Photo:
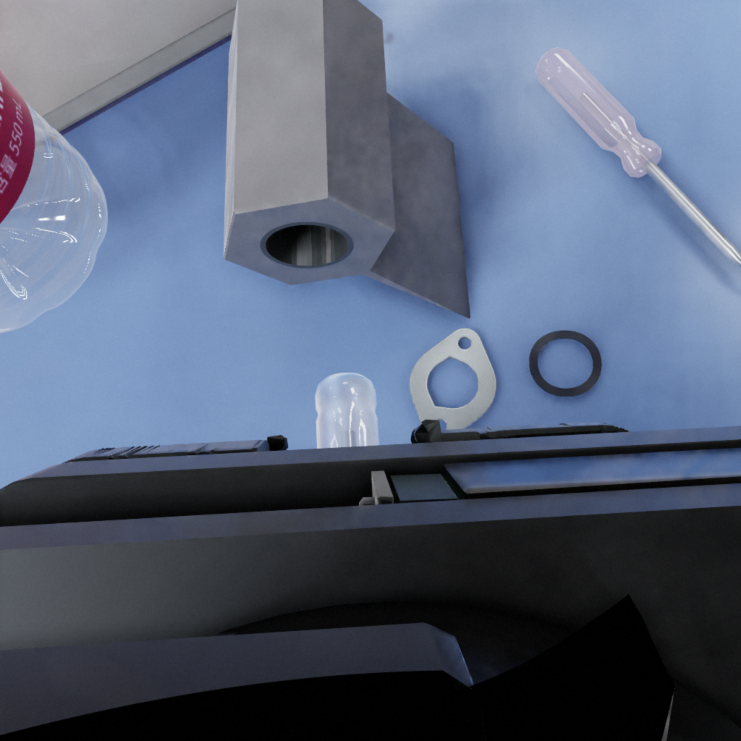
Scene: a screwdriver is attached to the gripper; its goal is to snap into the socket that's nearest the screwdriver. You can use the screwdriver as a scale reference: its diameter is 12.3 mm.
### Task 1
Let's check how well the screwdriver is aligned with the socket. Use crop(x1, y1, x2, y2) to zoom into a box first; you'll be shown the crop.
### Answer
crop(160, 180, 440, 460)
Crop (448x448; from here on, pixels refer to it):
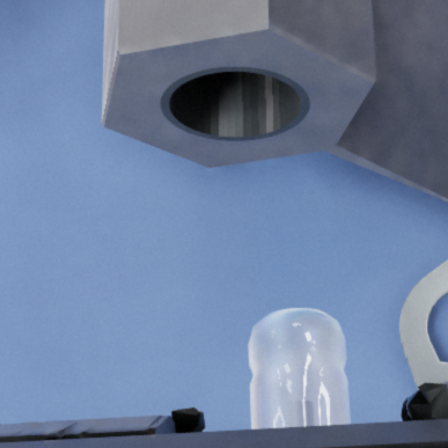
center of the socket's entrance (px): [235, 106]
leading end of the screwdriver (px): [295, 313]
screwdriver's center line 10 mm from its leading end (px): [299, 388]
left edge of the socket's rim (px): [169, 107]
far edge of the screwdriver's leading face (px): [295, 326]
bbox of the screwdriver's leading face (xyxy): [256, 299, 334, 326]
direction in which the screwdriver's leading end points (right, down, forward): [-0.06, -0.94, 0.34]
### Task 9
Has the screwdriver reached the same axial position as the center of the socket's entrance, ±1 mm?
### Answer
no
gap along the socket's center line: 2.6 cm
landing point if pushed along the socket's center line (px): [289, 130]
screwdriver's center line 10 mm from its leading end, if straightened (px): [298, 388]
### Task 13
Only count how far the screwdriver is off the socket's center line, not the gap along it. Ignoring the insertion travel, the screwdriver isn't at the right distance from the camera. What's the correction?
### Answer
Bring it closer to the camera.
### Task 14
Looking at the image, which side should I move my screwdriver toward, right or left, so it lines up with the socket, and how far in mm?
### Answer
Left, 7 mm
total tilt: 1°
